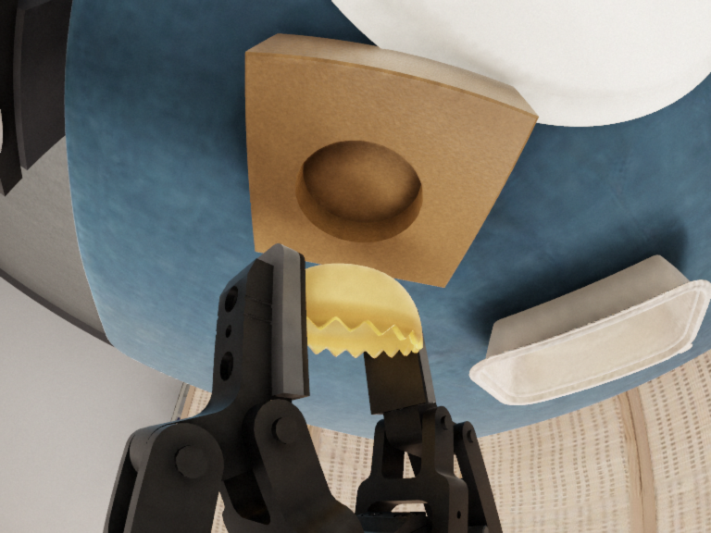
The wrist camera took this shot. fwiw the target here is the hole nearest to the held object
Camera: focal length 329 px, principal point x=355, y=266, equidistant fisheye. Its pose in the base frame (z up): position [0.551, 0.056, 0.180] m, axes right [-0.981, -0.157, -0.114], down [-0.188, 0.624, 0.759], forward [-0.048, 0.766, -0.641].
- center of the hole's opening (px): x=358, y=197
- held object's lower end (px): x=347, y=278
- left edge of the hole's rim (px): x=295, y=187
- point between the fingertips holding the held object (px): x=338, y=303
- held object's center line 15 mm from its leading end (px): x=343, y=325
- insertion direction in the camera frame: [0.11, -0.76, 0.64]
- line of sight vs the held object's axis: 68.7°
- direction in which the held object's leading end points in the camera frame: [0.07, -0.91, 0.40]
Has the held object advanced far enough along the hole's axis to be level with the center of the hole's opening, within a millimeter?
no
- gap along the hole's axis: 37.1 mm
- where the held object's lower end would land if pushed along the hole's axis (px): x=359, y=203
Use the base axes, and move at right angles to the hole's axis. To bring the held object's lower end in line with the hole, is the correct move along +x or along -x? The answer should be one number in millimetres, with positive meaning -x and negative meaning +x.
-1.1
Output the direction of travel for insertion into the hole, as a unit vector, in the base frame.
[0.00, 0.00, -1.00]
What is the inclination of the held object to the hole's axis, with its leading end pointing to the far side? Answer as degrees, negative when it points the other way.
-16.2
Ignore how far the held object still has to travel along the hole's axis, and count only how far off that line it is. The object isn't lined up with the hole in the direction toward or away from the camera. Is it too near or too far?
Too far
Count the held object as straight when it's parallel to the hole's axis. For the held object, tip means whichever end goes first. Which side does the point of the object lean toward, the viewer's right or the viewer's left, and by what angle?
The viewer's left, 4.5°
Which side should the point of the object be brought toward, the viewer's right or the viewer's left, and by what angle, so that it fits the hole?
The viewer's right, 4.5°
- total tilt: 16.8°
